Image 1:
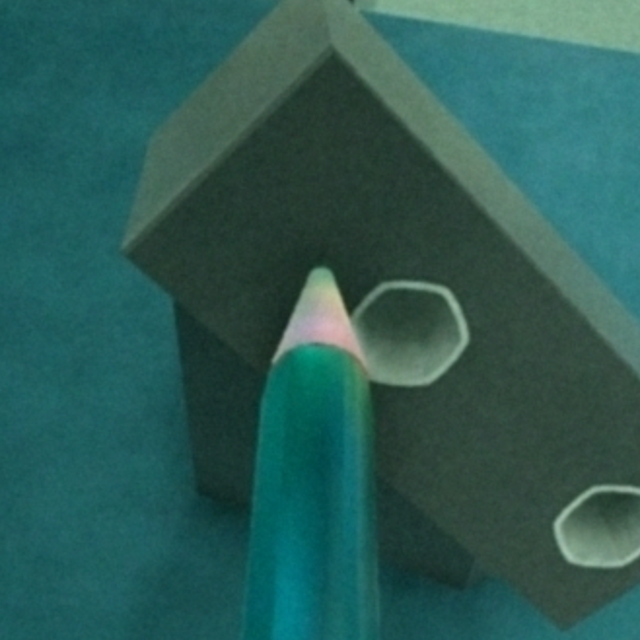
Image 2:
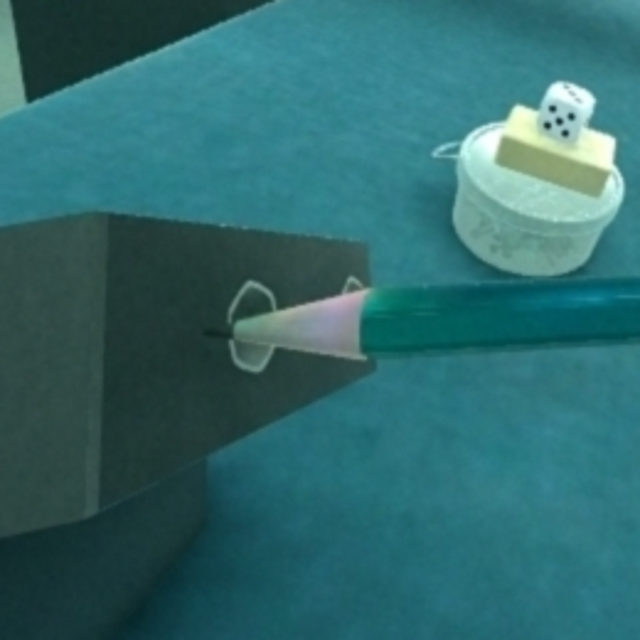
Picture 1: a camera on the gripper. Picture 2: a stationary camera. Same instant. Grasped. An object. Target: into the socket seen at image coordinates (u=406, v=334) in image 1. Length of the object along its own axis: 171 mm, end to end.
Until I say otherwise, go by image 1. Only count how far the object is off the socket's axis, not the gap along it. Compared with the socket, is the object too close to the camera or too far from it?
Too close

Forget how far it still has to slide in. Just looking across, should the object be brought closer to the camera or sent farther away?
farther away

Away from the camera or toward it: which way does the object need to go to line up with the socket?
away

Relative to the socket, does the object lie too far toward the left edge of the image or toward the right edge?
It lies too far toward the left edge.

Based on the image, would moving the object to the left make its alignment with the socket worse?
Yes

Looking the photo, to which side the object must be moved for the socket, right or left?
Right

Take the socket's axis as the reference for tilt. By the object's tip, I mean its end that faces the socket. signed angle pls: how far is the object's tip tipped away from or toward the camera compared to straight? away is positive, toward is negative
-8°

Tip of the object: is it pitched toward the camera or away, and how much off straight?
Toward, 8°

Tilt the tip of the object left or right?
Left

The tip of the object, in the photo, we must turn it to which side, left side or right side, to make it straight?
left

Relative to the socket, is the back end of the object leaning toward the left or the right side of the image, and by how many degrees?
Toward the left side, 5 degrees
